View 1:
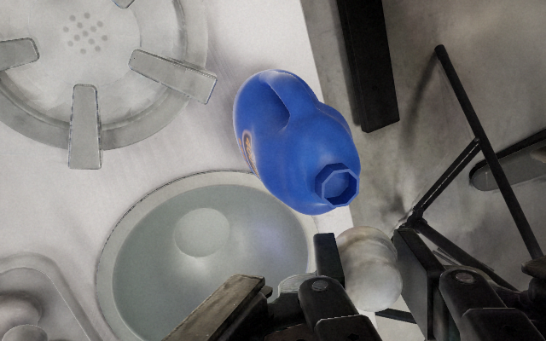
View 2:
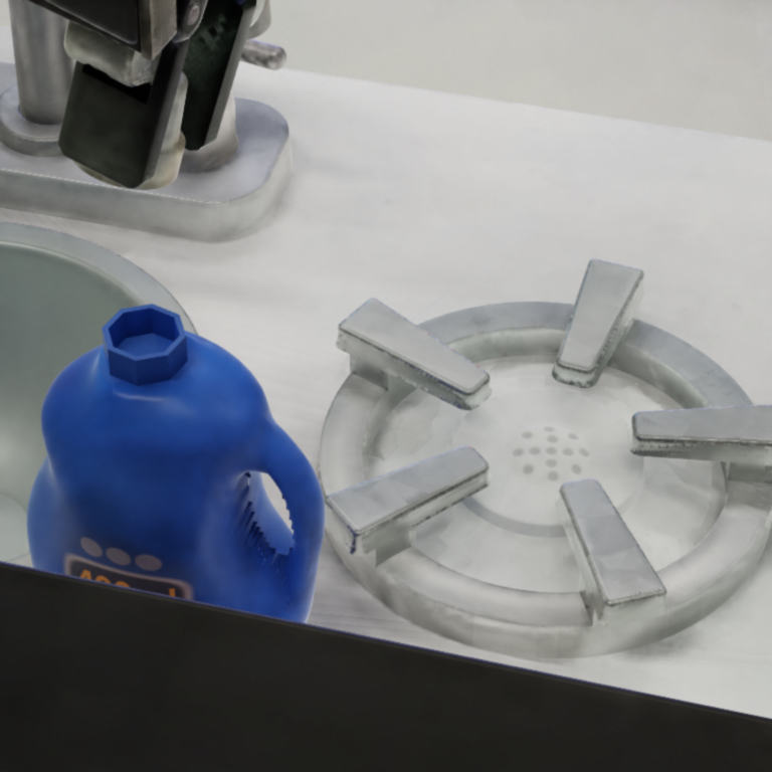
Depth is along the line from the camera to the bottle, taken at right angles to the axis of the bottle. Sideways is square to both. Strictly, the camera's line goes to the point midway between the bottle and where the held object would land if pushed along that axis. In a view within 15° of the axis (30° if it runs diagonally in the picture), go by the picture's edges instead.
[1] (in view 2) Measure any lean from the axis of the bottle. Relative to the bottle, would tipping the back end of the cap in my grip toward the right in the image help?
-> No

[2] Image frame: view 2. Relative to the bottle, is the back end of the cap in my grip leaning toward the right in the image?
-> Yes

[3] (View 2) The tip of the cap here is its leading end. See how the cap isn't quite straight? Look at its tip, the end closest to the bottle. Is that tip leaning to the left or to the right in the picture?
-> Left

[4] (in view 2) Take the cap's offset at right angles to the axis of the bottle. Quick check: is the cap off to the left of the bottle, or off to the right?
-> It's off to the left.

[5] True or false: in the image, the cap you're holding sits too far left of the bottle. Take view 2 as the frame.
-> True

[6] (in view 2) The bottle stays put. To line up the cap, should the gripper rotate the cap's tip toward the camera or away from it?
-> Rotate the tip 10° away from the camera.

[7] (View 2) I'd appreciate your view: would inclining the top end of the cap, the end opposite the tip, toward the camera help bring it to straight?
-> Yes

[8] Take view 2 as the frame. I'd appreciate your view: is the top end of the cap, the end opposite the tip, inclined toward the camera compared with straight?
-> No

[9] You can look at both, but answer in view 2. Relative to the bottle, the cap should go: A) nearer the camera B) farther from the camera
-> A
